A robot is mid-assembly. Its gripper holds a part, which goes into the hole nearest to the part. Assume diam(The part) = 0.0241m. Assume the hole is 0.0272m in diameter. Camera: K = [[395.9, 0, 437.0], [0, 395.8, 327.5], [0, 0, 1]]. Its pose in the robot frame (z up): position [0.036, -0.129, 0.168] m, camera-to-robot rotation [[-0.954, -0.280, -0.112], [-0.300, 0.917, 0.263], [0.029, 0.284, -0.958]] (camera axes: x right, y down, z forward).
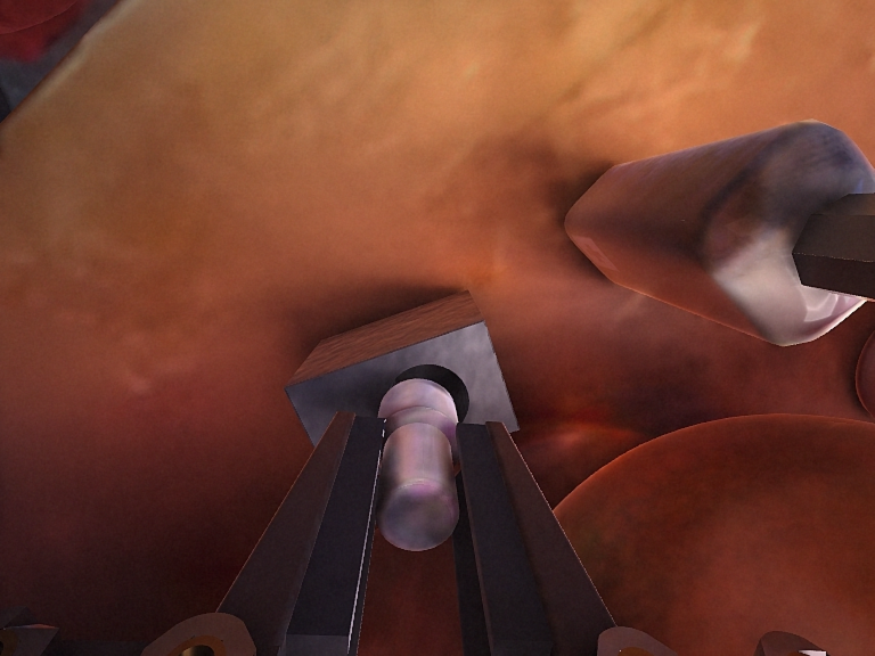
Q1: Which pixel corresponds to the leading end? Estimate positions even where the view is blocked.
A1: (417, 412)

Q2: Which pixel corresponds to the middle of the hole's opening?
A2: (428, 402)

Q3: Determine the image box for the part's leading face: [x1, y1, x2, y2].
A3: [379, 377, 455, 446]

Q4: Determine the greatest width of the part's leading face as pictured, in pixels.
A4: 76 px

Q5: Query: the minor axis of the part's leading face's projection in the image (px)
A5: 68 px

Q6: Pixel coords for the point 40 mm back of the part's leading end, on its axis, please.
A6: (417, 499)

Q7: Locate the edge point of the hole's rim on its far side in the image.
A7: (427, 439)

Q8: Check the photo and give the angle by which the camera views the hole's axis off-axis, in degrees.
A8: 27°

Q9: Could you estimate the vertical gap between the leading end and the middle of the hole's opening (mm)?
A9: 5.4 mm

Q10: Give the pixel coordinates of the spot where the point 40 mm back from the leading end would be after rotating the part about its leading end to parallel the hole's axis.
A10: (414, 501)

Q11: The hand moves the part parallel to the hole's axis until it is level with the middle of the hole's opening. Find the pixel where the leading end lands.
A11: (417, 404)

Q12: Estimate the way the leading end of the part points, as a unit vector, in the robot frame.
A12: [0.01, 0.02, -1.00]

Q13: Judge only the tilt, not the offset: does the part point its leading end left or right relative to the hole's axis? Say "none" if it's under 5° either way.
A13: none

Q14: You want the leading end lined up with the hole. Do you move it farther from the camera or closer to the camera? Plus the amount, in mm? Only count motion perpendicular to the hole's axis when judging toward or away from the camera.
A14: closer, 0.7 mm

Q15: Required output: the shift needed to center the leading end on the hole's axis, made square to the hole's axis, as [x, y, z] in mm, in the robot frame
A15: [-3.0, -1.6, 0.0]

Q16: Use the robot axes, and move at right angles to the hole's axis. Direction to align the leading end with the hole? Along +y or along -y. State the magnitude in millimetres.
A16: -y, 1.6 mm

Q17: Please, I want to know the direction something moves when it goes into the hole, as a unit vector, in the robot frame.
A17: [0.00, 0.00, -1.00]

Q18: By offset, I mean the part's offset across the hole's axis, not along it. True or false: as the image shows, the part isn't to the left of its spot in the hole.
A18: False
